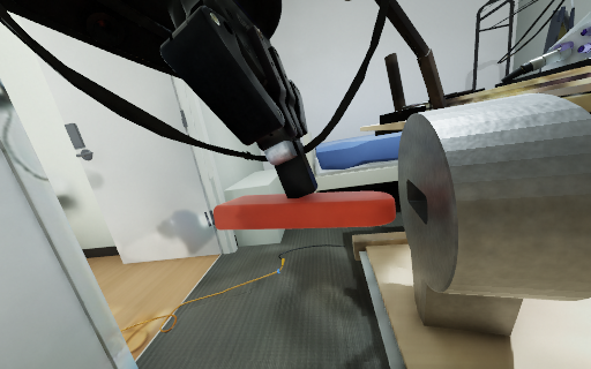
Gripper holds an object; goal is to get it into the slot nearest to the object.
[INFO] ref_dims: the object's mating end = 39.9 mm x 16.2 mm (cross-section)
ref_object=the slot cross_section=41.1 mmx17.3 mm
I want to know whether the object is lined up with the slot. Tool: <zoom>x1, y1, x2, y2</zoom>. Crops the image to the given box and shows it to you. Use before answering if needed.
<zoom>190, 69, 490, 369</zoom>
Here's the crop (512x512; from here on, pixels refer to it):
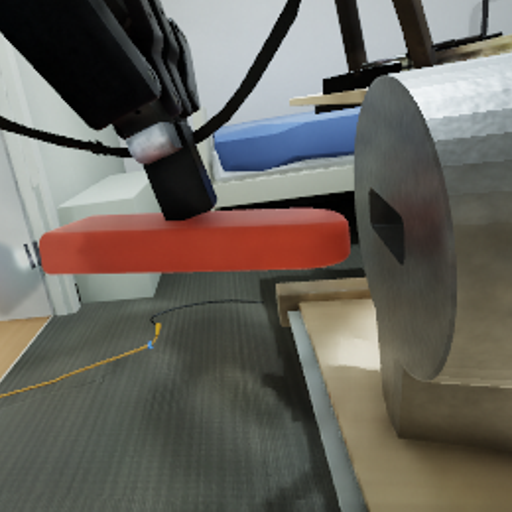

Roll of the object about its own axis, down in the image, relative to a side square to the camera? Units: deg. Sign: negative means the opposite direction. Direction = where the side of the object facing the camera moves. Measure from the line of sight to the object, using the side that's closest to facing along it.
+14

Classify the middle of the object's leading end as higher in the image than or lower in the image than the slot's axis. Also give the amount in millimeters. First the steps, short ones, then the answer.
Leading end at [347, 233], slot at [384, 221]
Gap along the axis ≈ 12.7 mm
Pushed straight in, it lands at [387, 231]
Its miss has a component of 10.2 px down in the image
Scale that way ≈ 2.84 px/mm
Offset = 10.2 / 2.84 = 3.6 mm
Answer: 3.6 mm lower

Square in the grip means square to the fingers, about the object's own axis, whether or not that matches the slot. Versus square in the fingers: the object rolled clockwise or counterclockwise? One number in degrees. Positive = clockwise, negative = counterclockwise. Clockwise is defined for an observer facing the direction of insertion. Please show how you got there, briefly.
Across its leading end, its midline runs from [346, 216] to [348, 251]
Square in the fingers, that would run from [347, 216] to [348, 250]
So it's rolled about 2° counterclockwise
Answer: -2

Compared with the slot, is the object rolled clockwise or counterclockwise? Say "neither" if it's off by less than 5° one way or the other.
counterclockwise

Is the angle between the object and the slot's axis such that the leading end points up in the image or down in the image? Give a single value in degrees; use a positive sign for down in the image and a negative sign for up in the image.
+1

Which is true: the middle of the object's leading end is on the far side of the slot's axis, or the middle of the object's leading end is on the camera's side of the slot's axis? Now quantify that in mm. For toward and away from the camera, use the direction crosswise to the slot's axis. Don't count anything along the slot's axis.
Hard to tell from this view: somewhere between 9.0 mm to the camera's side and 2.0 mm to the far side. A closer look or another angle would help.
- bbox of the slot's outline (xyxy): [368, 187, 404, 265]
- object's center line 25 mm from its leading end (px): [276, 236]
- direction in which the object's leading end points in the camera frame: [0.95, -0.07, -0.30]
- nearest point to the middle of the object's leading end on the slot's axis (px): [345, 224]
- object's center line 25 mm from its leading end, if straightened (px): [276, 237]
